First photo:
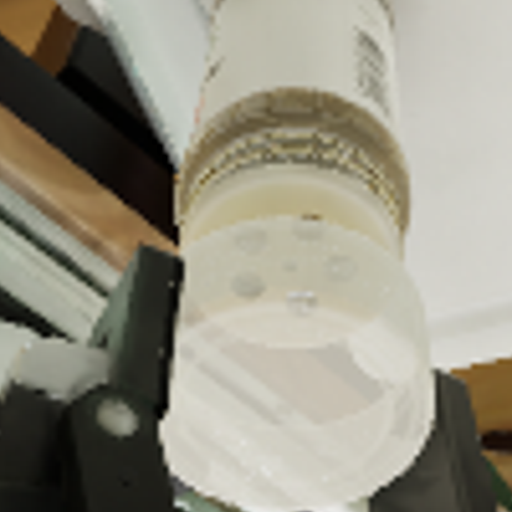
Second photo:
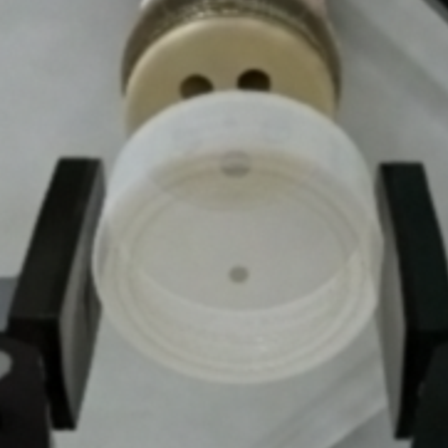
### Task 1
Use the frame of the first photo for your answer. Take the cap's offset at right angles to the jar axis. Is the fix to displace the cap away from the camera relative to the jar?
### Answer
Yes
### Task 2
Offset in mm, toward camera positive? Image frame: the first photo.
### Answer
5 mm
